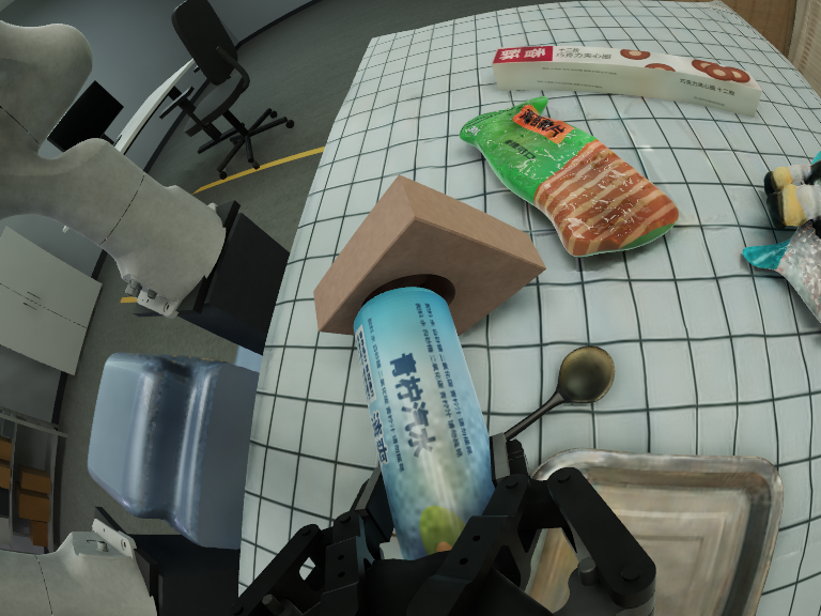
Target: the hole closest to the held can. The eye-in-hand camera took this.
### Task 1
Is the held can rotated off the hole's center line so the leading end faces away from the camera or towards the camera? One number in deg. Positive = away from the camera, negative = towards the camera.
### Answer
0
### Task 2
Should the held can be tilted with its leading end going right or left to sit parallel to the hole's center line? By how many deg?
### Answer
Left, 1 deg
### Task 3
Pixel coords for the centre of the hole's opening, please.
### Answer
[408, 304]
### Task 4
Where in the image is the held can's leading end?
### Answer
[399, 311]
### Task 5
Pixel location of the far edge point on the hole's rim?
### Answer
[413, 325]
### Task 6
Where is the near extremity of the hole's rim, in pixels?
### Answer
[401, 277]
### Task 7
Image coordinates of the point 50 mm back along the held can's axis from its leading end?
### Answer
[420, 396]
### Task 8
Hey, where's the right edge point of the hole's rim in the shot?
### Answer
[455, 291]
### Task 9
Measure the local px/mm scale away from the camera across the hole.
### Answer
0.9
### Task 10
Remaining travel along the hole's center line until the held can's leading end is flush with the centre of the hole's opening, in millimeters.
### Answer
2.7 mm
